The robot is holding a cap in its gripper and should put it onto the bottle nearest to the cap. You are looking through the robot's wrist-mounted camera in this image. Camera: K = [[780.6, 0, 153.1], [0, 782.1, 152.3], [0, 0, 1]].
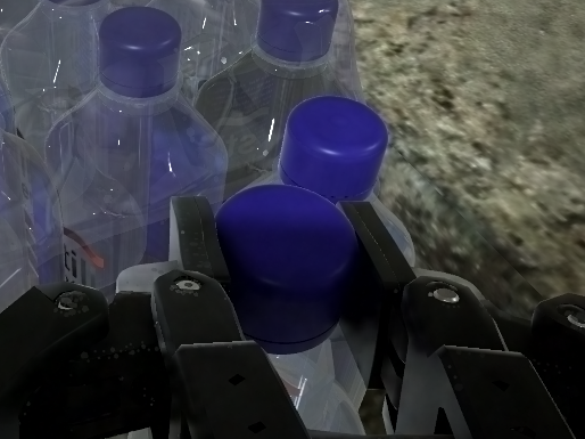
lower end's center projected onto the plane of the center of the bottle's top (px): [263, 328]
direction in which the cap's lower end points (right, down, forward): [-0.06, 0.74, 0.67]

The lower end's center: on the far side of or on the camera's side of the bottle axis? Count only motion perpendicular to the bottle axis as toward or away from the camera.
far side

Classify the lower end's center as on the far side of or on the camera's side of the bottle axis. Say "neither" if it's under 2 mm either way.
far side
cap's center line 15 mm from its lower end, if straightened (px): [281, 246]
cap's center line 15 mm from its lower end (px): [282, 248]
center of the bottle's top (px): [280, 353]

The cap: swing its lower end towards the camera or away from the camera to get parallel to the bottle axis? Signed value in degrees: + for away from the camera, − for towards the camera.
-1

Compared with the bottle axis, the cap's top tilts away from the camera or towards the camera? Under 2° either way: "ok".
ok
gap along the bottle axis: 11.4 mm
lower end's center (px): [270, 295]
